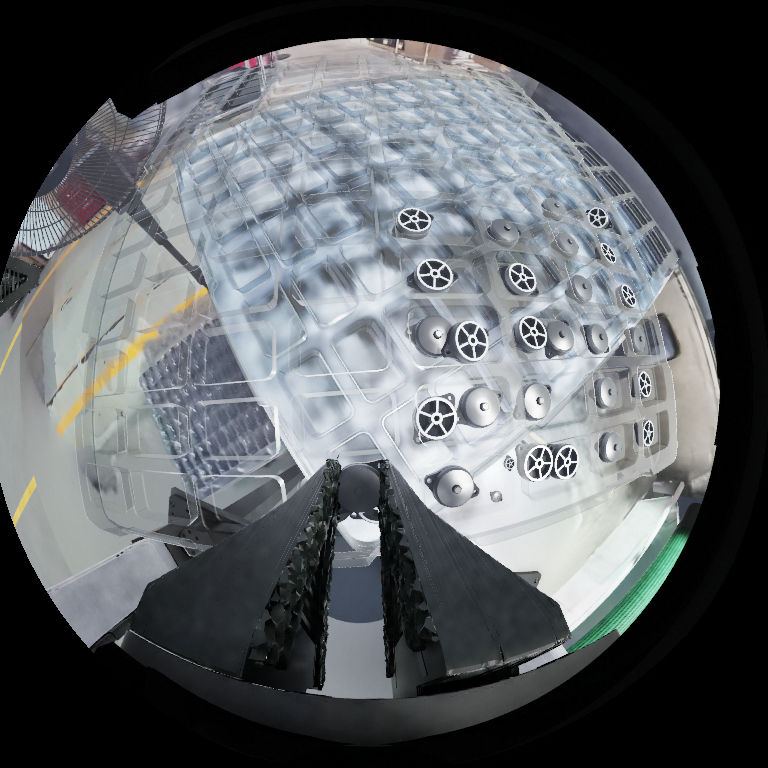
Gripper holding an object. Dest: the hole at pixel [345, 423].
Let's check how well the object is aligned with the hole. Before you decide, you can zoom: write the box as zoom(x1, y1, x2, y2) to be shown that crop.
zoom(170, 330, 490, 650)
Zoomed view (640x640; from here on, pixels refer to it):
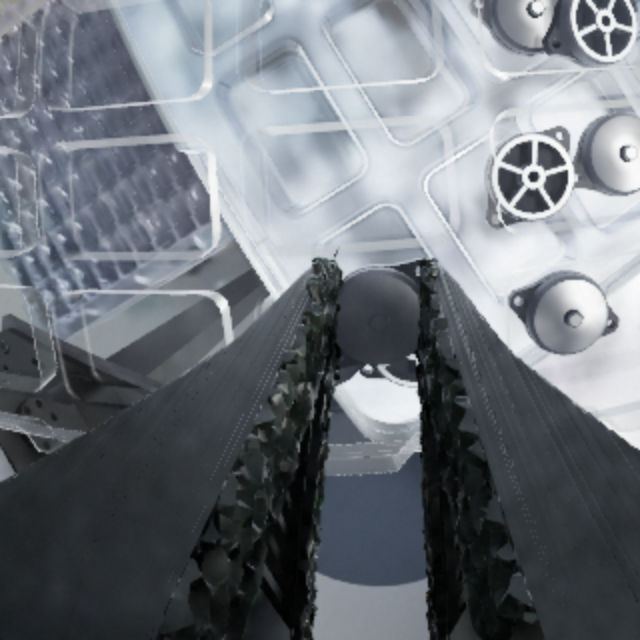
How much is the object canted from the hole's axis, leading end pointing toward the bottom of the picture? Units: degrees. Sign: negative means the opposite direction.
2
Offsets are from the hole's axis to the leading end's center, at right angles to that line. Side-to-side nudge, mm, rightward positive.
-5.5 mm
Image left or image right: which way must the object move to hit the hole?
Image left
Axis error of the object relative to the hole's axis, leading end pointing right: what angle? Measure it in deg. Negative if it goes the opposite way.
-1
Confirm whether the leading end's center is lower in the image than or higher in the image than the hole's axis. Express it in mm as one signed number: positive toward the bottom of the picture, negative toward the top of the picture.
24.2
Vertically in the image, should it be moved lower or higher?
Higher
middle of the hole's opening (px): (350,186)
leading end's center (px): (379,312)
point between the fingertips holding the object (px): (379,288)
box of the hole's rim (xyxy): [241, 110, 463, 260]
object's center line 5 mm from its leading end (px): (378,318)
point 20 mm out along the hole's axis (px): (341,188)
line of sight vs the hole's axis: 4°
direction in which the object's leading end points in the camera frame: [-0.08, 0.16, 0.98]
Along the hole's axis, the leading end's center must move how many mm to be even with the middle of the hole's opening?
Hard to tell from nearly end-on: probably 0 to 8 mm. A look from the side would help.
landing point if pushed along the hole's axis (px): (379,308)
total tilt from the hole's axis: 2°
